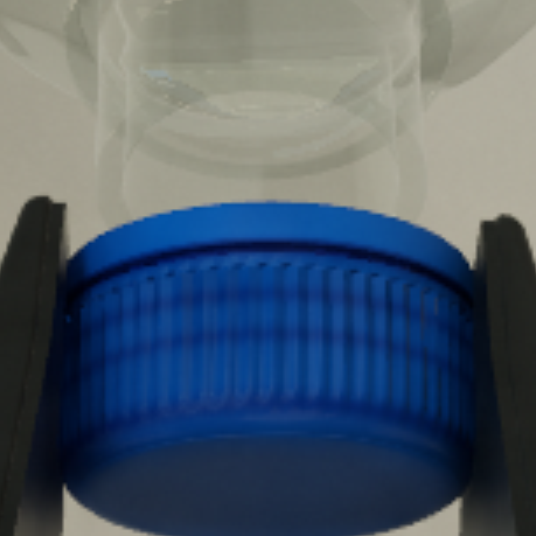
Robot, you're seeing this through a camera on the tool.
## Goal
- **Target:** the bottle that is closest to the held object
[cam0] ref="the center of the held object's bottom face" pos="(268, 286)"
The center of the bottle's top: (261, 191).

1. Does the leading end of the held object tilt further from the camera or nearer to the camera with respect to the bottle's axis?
nearer
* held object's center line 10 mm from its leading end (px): (268, 409)
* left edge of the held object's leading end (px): (58, 288)
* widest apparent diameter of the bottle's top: 334 px
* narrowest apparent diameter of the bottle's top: 225 px
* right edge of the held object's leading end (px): (475, 285)
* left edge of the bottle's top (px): (92, 193)
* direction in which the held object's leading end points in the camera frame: [-0.03, -0.92, 0.39]
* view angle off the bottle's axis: 48 degrees
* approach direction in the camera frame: [-0.05, -0.76, 0.65]
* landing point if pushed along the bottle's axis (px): (266, 191)
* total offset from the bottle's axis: 0.4 mm
